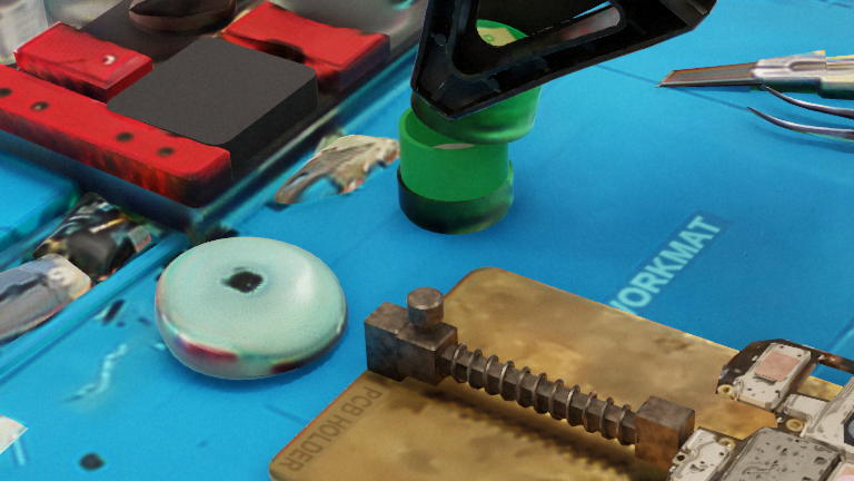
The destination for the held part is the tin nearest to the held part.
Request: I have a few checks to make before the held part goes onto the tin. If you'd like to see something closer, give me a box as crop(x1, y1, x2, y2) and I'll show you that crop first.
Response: crop(340, 0, 620, 280)
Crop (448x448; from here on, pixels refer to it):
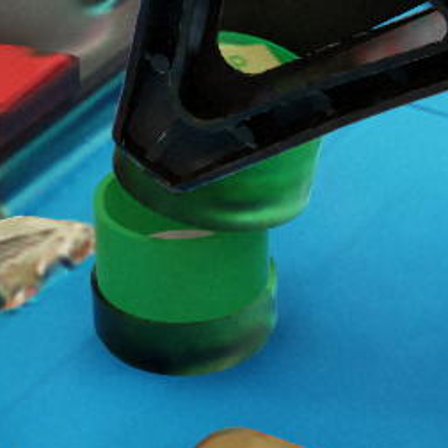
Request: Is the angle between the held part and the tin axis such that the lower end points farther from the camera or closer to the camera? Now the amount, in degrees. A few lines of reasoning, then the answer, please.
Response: If it were straight, the held part would be seen about 59° from end-on
It's seen about 59° from end-on
Its back end leans 59 - 59 = 0°
Answer: 0°
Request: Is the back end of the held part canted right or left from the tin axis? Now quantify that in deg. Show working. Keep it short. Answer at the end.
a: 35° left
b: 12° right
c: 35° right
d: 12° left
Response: Lower end at (211, 175)
10 mm back along its center line: (223, 117)
If it were straight, that would be at (209, 116)
The difference has a component of 13.9 px right
At about 6.85 px/mm, that's 13.9 / 6.85 = 2.0 mm
Its back end leans asin(2.0 / 10) = 12° that way, so its lower end points left
Answer: b
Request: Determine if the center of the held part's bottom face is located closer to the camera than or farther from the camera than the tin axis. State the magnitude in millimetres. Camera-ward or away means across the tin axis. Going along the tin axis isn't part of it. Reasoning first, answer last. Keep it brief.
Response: Lower end at (211, 175), tin at (180, 196)
Gap along the axis ≈ 4.8 mm
Pushed straight on, it lands at (212, 203)
Its miss has a component of 7.9 px closer to the camera
Scale that way ≈ 3.55 px/mm
Offset = 7.9 / 3.55 = 2.2 mm
Answer: 2.2 mm closer
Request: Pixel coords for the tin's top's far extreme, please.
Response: (179, 150)
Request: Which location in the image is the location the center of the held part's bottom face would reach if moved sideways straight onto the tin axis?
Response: (179, 168)
